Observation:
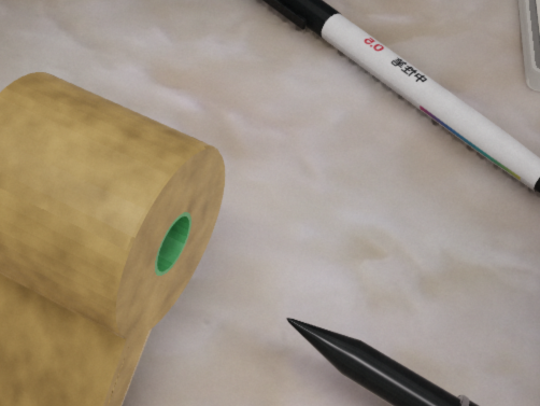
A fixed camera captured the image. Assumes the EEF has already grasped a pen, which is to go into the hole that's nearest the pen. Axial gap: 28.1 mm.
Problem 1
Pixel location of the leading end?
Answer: (286, 318)
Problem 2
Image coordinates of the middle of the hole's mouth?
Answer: (173, 244)
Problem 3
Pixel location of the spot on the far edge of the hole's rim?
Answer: (182, 248)
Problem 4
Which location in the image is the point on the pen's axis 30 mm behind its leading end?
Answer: (408, 391)
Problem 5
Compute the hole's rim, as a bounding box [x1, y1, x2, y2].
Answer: [157, 216, 189, 271]
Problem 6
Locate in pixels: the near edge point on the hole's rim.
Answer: (164, 239)
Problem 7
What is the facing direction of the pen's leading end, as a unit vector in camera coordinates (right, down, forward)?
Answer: [-0.86, -0.51, 0.10]
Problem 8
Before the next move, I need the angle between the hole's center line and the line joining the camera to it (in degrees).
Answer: 71°
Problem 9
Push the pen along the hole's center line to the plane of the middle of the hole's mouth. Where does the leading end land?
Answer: (175, 263)
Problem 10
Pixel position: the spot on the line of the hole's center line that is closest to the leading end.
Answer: (287, 299)
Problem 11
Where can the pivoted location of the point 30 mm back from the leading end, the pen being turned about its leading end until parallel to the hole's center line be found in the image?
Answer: (414, 381)
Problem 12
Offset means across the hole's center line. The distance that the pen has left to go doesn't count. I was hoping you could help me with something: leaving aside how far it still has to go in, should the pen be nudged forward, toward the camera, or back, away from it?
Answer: forward
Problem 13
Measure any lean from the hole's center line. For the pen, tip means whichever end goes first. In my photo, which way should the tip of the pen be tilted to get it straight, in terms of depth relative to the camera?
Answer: Away from the camera
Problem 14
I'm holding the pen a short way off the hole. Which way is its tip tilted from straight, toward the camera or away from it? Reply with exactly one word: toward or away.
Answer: toward
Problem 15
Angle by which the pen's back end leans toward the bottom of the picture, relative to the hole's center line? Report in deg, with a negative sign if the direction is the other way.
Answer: +5
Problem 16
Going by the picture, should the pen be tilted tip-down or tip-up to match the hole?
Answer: tip-down
